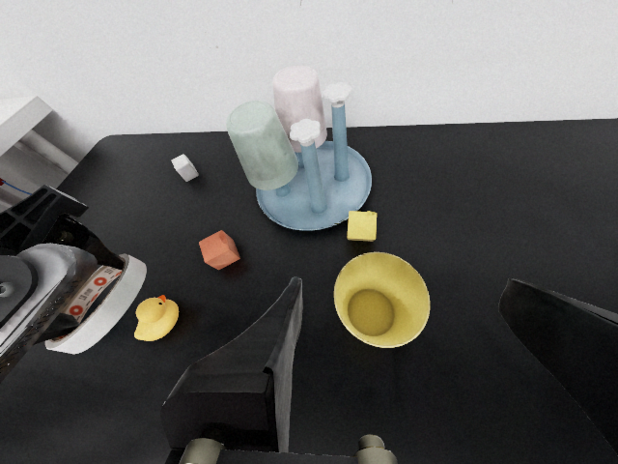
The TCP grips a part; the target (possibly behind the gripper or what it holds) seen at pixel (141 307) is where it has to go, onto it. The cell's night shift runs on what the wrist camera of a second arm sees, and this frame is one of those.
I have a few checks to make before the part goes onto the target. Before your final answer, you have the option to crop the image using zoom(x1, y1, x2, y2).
zoom(30, 240, 190, 400)
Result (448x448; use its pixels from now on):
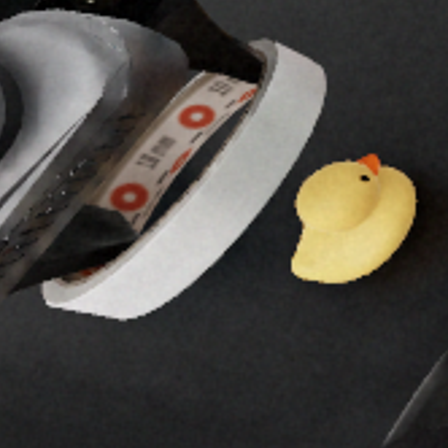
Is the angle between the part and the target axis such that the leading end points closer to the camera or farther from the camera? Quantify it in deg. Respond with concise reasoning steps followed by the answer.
If it were straight, the part would be seen about 51° from end-on
It's seen about 71° from end-on
Its rear end leans 71 - 51 = 20° farther from the camera, so its leading end points closer to the camera
Answer: 20 deg closer
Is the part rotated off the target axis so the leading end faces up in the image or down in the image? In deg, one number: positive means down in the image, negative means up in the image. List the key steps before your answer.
Leading end at (224, 174)
10 mm back along its center line: (193, 163)
If it were straight, that would be at (196, 168)
The difference has a component of 4.4 px up in the image
At about 3.56 px/mm, that's 4.4 / 3.56 = 1.2 mm
Its rear end leans asin(1.2 / 10) = 7° that way, so its leading end points down in the image
Answer: 7
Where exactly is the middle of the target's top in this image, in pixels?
(312, 190)
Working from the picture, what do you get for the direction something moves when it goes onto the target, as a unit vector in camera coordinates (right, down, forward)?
[0.15, 0.48, 0.86]
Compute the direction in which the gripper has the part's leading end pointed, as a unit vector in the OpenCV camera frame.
[0.45, 0.59, 0.67]
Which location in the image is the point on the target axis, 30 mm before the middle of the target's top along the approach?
(245, 175)
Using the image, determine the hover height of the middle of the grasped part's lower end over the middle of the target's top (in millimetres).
39.0
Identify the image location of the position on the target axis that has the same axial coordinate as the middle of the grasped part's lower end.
(222, 170)
